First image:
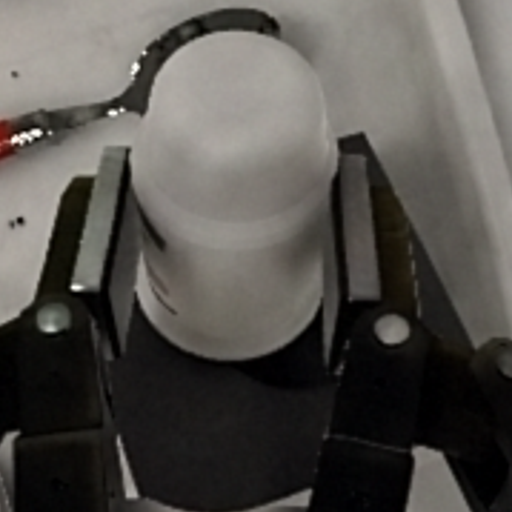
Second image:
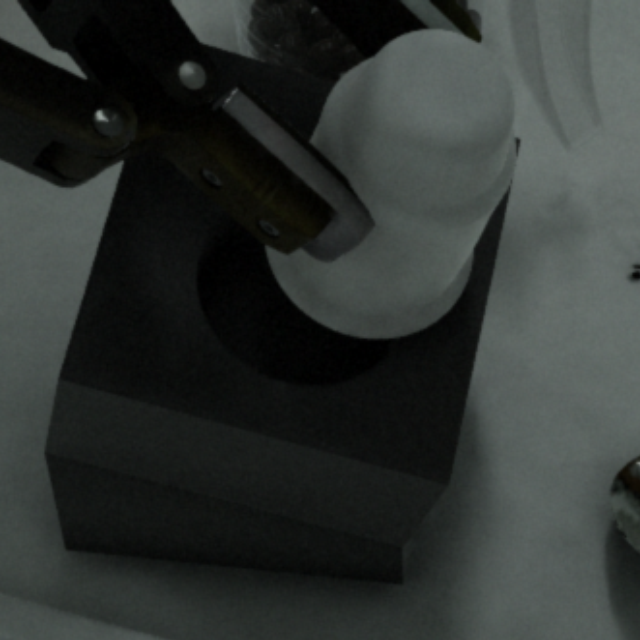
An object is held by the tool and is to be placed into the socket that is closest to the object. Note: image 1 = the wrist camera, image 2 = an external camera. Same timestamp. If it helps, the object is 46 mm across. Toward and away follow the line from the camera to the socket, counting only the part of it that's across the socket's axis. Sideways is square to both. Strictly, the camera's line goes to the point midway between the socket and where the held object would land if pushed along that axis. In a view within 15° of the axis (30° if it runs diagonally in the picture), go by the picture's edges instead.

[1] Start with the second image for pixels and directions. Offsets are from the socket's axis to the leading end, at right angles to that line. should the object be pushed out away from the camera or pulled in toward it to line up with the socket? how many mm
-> pulled in toward the camera, 15 mm

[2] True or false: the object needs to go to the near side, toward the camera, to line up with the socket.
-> True

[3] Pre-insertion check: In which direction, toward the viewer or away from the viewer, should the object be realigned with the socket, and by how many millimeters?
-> Toward the viewer, 15 mm

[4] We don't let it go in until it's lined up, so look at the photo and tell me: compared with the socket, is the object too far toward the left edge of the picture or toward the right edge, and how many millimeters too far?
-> Toward the right edge, 9 mm
